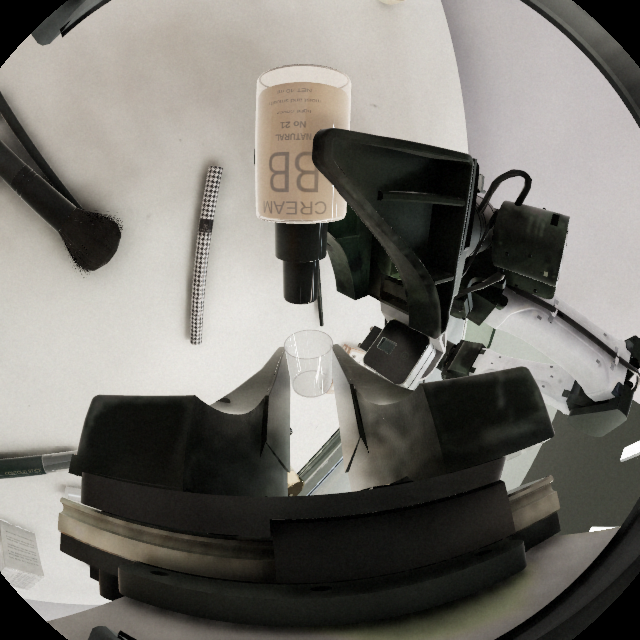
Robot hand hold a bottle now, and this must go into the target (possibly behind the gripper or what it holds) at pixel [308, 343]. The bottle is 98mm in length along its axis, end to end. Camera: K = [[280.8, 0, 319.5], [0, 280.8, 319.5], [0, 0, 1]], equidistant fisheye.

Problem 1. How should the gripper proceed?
Tilt the bottle's rear end 4 degrees left and 2 degrees towards the camera, pivoting on its leading end. Shift the bottle 1.8 mm right and 13.0 mm towards the camera. Then guide it straight in.
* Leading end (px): [300, 298]
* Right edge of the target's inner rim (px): [331, 341]
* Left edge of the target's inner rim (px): [284, 345]
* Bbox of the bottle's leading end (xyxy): [283, 291, 318, 305]
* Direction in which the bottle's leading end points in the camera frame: [-0.03, 0.87, 0.49]
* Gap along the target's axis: 16.6 mm
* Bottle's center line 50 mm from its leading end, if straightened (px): [292, 188]
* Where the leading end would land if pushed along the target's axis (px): [303, 328]
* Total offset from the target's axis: 13.1 mm
